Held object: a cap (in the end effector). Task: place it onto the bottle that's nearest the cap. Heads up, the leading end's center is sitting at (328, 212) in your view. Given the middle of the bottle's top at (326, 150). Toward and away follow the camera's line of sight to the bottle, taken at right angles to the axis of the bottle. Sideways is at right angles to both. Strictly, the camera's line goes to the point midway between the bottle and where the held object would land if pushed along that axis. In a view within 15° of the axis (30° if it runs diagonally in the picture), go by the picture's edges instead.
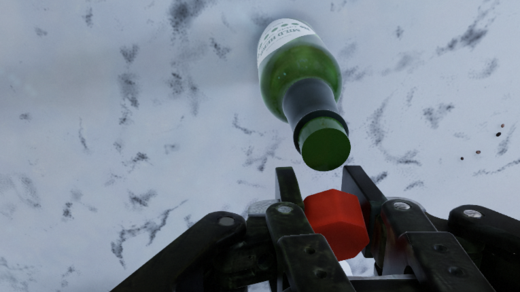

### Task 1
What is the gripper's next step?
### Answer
Swing the cap's back end 3° right and 10° closer to the camera, pivoting on its leading end. Shift the cap 7.0 mm right and 10.0 mm closer to the camera. Then guide it straight on.
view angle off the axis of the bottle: 30°
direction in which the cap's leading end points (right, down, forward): [0.00, -0.67, 0.74]
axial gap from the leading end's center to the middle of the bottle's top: 26.9 mm
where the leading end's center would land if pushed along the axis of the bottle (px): (316, 175)
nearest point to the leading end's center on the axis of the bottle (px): (339, 185)
